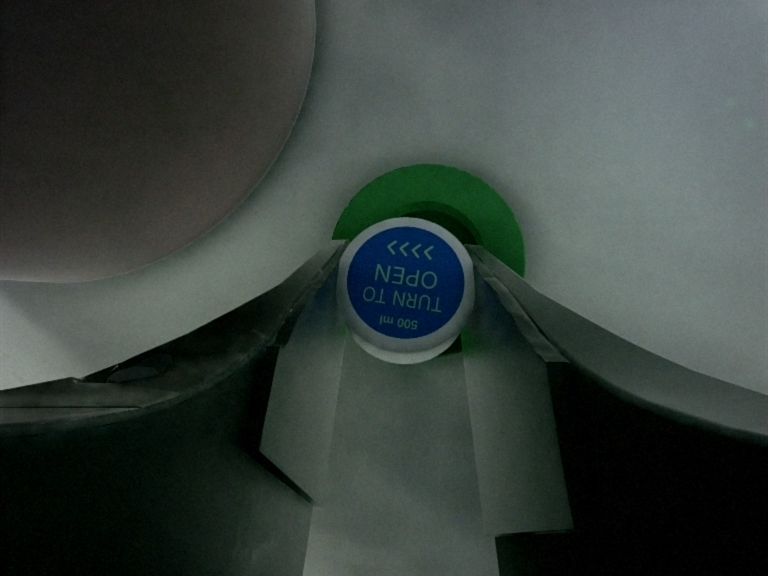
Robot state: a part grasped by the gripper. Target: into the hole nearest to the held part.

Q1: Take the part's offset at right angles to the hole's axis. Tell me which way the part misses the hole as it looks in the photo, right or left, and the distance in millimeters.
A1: Left, 5.1 millimeters
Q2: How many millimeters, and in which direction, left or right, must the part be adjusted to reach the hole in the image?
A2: 5.1 mm, right
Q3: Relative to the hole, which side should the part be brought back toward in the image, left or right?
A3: Right
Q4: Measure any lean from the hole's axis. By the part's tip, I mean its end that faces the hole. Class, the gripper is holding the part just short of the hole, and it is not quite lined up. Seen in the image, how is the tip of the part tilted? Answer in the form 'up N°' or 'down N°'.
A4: down 11°
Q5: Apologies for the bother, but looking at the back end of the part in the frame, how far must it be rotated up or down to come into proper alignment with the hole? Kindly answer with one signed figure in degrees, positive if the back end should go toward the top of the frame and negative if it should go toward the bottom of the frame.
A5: -11°
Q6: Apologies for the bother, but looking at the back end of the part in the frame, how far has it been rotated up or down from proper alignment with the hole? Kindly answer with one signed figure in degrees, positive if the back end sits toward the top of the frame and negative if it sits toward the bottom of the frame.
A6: +11°
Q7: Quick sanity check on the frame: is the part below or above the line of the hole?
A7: Below
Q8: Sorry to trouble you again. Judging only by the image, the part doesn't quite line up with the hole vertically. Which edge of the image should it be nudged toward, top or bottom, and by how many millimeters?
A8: Top, 12.4 mm
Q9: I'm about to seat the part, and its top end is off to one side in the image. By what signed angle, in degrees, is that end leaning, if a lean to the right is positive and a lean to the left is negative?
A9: 4°
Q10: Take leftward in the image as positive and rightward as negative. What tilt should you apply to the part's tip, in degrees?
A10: -4°
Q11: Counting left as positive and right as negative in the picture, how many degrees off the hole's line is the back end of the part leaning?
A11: -4°
